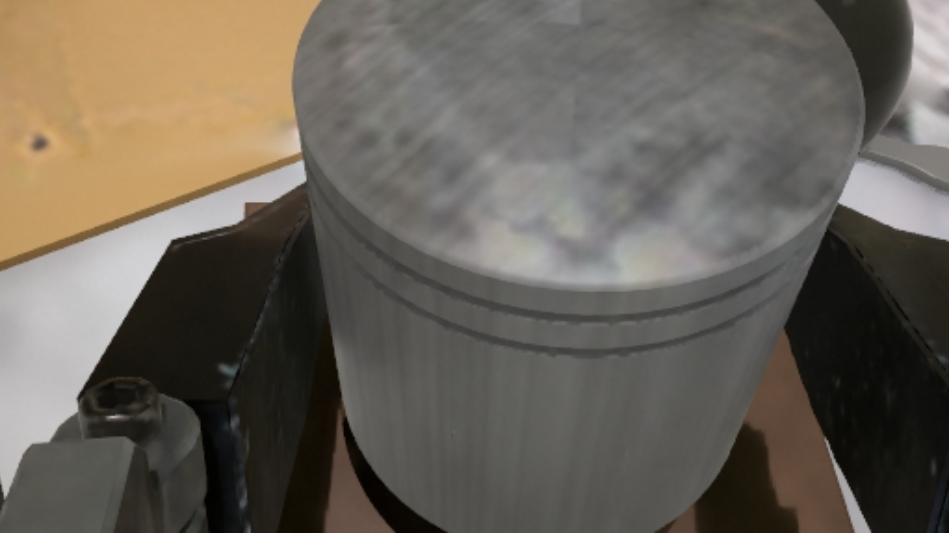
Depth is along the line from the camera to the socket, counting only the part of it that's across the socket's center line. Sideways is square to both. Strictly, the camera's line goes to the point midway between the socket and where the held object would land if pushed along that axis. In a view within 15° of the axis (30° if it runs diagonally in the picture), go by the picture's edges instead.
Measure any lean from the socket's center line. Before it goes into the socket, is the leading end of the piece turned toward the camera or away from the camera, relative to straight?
toward

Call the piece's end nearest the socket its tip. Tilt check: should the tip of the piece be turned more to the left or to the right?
left

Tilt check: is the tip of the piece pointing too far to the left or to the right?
right

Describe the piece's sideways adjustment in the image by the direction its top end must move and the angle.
Right, 9°

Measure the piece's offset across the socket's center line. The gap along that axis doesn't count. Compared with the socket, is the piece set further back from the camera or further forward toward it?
Further forward

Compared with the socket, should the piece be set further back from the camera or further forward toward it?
Further back

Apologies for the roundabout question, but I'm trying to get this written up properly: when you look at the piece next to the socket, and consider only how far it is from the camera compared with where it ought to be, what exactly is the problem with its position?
It's too close to the camera
